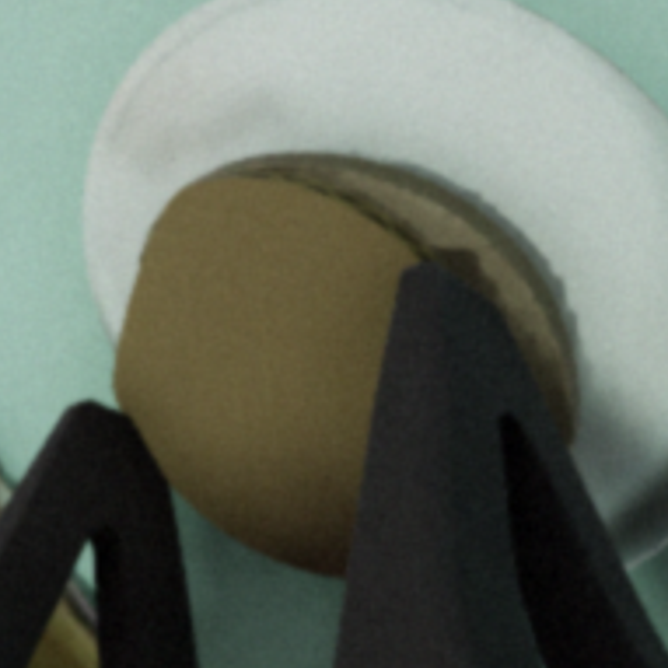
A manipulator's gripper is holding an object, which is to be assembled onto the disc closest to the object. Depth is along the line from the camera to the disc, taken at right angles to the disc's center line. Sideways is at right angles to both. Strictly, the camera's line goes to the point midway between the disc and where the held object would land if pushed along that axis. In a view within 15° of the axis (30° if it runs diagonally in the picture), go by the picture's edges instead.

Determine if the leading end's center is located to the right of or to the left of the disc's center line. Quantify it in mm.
3.2 mm left

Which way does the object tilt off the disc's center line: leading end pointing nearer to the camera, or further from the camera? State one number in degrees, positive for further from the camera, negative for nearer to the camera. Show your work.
Leading end at (291, 377)
10 mm back along its center line: (250, 423)
If it were straight, that would be at (251, 422)
The difference has a component of 1.1 px further from the camera
At about 6.46 px/mm, that's 1.1 / 6.46 = 0.2 mm
Its rear end leans asin(0.2 / 10) = 1° that way, so its leading end points nearer to the camera
=> -1

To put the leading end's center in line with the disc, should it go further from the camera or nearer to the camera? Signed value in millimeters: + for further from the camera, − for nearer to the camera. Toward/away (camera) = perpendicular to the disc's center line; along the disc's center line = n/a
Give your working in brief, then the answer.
Leading end at (291, 377), disc at (330, 372)
Gap along the axis ≈ 1.5 mm
Pushed straight on, it lands at (296, 371)
Its miss has a component of 21.1 px further from the camera
Scale that way ≈ 6.37 px/mm
Offset = 21.1 / 6.37 = 3.3 mm
=> -3.3

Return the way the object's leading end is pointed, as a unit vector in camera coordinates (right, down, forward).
[0.47, -0.34, 0.81]

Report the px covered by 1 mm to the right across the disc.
8.6

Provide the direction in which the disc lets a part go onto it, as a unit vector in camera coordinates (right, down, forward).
[0.46, -0.33, 0.82]
